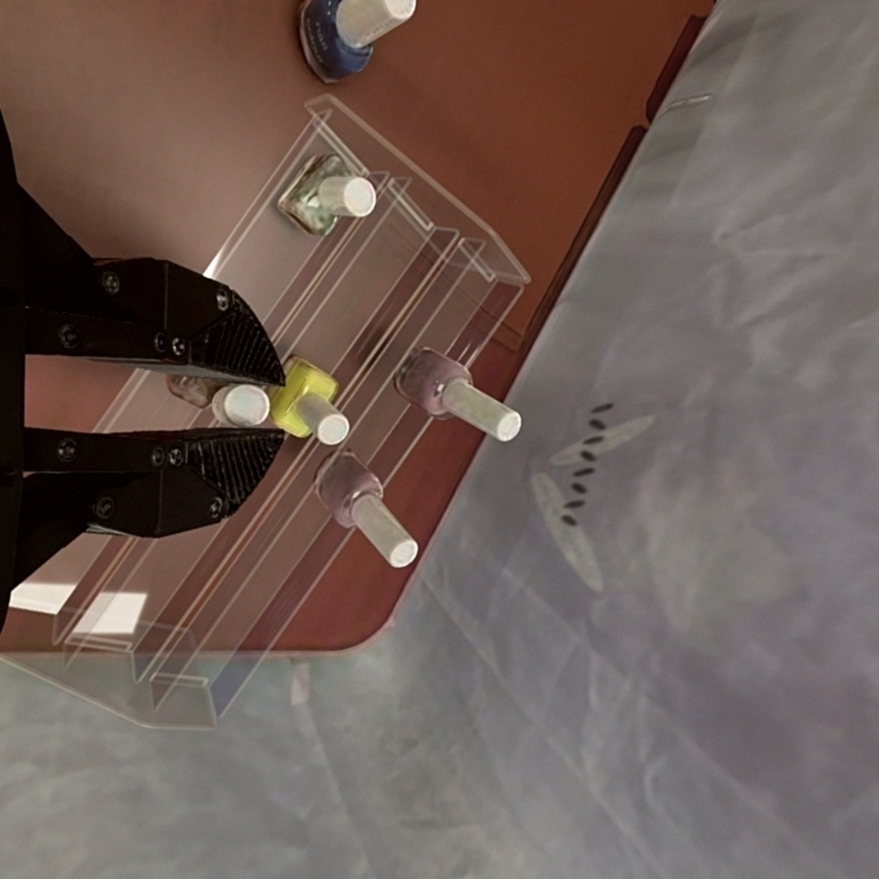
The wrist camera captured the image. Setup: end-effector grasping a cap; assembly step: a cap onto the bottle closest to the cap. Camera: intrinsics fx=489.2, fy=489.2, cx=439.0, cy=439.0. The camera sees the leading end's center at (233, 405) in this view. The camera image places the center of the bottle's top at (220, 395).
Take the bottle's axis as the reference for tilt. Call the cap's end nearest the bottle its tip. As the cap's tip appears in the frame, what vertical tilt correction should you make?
Tip tilted up

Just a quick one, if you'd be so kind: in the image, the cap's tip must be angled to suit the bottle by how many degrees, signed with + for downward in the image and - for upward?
-20°
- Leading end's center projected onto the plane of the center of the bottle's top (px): (221, 387)
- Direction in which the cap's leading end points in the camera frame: [-0.52, -0.06, 0.85]

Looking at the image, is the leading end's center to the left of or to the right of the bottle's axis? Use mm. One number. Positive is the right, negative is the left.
1.1

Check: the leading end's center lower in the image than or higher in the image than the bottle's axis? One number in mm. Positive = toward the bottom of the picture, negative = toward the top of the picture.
-3.3

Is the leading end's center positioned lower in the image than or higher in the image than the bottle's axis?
Higher
